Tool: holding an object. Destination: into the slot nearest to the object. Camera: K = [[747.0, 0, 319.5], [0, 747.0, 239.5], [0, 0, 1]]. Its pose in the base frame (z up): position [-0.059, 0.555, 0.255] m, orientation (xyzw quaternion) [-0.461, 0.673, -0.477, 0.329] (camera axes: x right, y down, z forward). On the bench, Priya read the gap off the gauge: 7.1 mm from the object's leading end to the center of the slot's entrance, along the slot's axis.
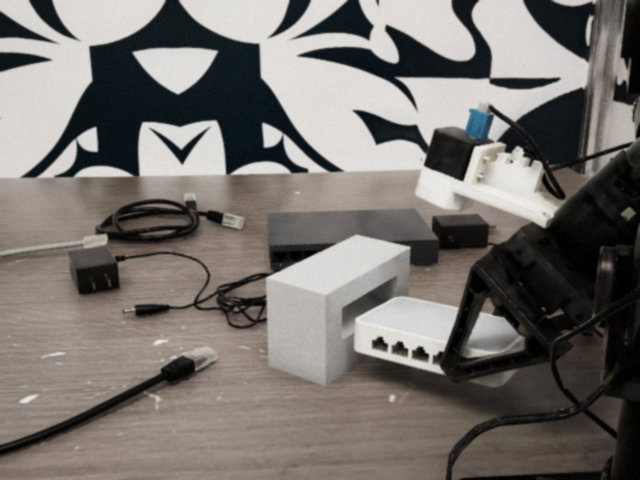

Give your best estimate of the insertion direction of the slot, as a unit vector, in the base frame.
[0.84, 0.54, 0.00]
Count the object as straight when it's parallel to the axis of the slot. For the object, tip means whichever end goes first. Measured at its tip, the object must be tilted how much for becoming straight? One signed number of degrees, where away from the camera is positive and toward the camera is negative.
+2°
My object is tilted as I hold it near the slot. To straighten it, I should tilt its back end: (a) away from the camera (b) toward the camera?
b
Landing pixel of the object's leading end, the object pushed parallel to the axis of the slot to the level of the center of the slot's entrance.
(366, 319)
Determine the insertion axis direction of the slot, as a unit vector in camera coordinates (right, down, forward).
[-0.81, -0.19, 0.56]
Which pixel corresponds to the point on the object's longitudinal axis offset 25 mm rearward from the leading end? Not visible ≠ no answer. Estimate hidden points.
(407, 329)
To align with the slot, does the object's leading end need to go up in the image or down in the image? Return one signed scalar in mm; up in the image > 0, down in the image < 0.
9.3
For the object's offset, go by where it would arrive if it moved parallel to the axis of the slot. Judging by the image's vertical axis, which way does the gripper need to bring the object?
Up
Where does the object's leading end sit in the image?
(375, 321)
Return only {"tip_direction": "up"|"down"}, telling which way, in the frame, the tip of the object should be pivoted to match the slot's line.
{"tip_direction": "up"}
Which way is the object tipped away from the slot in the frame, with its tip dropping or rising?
dropping
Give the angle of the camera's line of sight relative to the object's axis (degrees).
64
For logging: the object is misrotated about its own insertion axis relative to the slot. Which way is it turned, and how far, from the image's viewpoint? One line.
clockwise 6 degrees
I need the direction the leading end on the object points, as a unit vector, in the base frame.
[0.81, 0.59, -0.03]
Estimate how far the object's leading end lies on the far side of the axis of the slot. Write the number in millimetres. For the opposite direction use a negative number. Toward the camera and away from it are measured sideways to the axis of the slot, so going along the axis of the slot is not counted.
-0.8
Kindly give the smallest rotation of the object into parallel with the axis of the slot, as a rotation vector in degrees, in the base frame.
[1, -2, -3]
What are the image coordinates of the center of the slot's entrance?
(370, 306)
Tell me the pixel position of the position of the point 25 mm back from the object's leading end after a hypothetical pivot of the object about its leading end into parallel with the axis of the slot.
(406, 330)
